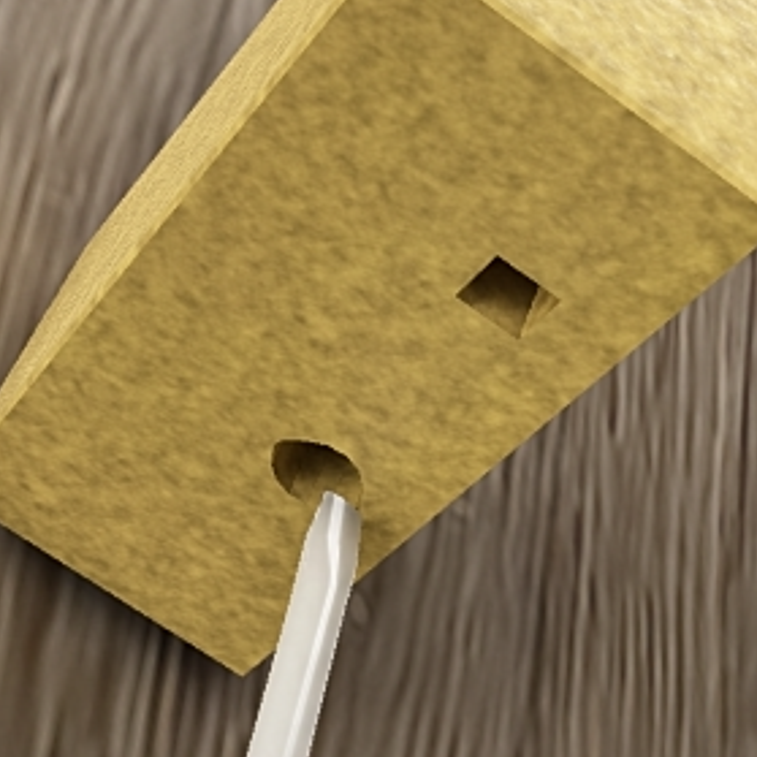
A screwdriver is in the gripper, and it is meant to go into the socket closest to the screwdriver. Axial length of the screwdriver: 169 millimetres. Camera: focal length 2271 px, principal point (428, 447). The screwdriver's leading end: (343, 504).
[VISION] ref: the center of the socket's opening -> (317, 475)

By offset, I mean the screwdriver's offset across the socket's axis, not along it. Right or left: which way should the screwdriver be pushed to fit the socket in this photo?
It should be pushed to the left.

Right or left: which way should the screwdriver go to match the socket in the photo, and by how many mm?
Left, 3.5 mm

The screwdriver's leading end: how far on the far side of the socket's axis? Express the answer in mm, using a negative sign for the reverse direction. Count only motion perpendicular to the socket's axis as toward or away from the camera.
+1.5

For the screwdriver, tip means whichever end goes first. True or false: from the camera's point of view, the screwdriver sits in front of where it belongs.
False

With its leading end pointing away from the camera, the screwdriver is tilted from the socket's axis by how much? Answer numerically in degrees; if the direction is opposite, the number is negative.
+10.7

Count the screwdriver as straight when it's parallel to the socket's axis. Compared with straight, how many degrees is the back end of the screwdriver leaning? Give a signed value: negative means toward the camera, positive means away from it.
-10.7°

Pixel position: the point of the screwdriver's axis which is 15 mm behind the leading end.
(316, 610)

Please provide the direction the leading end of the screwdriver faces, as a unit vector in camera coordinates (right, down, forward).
[0.14, -0.62, 0.77]

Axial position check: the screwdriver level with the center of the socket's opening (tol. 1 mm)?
yes

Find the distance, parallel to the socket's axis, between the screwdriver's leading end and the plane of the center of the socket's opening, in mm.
0.8 mm

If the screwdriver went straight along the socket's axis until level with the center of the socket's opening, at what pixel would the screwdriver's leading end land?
(346, 498)
